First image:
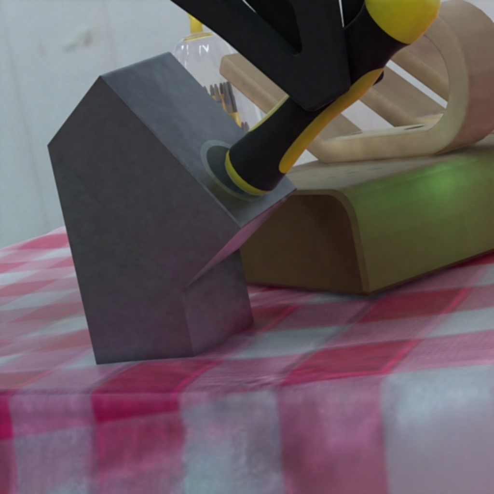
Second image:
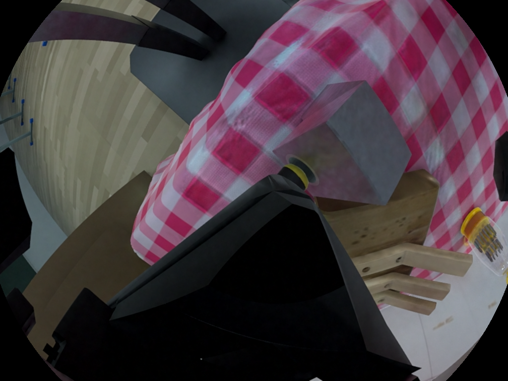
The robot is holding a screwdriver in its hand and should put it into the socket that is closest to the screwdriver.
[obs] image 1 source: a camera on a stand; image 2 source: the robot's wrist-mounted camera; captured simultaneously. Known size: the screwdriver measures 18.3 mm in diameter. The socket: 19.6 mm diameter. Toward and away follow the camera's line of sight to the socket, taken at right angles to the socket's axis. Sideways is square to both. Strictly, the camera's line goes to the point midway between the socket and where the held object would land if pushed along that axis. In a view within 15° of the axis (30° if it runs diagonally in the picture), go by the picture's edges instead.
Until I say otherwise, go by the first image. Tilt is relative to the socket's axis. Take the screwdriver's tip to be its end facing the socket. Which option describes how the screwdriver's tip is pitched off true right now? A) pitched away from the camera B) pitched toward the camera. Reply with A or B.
A
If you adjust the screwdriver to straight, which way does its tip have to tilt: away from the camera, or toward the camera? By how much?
Toward the camera, 3.3 degrees
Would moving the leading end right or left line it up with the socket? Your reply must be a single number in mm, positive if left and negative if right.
4.0
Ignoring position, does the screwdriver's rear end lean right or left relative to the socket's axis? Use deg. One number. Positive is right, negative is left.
-0.1
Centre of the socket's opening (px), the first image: (232,170)
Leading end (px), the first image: (244,177)
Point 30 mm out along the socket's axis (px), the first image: (293,104)
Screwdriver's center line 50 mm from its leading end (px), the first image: (346,67)
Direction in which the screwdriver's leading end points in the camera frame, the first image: [-0.57, 0.57, 0.59]
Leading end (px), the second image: (300,172)
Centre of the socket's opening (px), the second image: (302,170)
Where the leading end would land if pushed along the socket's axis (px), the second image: (300,172)
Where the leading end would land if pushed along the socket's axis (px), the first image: (243,178)
